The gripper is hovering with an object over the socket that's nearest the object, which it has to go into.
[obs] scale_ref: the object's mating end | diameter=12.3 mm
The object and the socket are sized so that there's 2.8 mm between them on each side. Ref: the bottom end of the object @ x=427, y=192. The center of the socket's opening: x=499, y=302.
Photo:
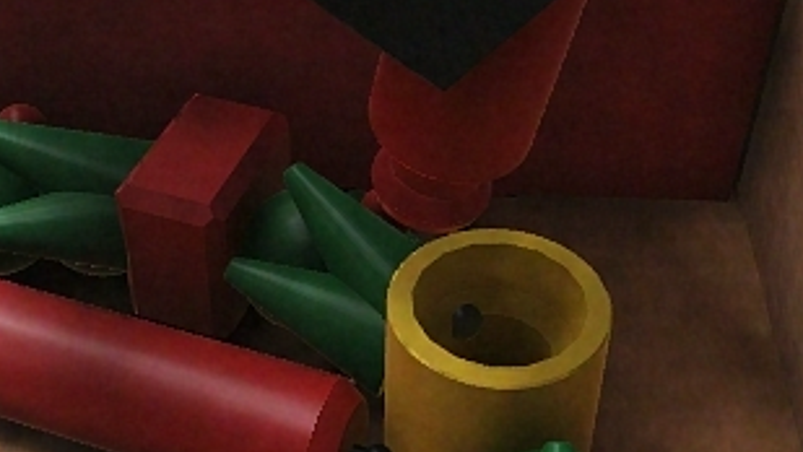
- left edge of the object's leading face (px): x=369, y=180
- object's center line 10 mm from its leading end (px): x=449, y=122
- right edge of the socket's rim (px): x=588, y=308
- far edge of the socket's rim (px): x=501, y=243
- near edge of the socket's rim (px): x=497, y=367
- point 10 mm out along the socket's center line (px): x=506, y=232
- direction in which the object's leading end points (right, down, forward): [-0.17, 0.67, 0.73]
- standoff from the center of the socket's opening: 13.7 mm
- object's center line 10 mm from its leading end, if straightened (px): x=431, y=113
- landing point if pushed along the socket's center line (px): x=423, y=289
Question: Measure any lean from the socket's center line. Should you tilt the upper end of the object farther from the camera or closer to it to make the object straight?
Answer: farther
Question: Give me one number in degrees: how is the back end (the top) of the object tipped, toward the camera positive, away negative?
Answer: +6°
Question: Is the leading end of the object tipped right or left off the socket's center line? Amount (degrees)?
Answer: left, 11 degrees
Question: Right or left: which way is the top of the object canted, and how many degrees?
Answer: Right, 11 degrees
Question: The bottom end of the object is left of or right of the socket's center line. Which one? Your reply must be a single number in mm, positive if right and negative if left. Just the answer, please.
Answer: -8.2
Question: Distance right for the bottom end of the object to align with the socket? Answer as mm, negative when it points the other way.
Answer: 8.2
